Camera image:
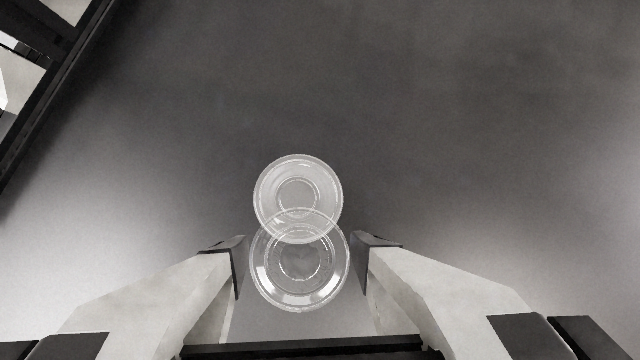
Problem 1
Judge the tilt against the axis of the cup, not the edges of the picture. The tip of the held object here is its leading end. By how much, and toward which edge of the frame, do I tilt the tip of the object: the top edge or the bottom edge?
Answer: 8.2° toward the top edge
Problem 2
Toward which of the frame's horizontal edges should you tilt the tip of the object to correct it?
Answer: Toward the top edge
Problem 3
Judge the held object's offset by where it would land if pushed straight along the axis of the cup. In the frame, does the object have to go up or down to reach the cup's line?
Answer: It has to go up in the frame.
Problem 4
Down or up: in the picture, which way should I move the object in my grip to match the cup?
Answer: up
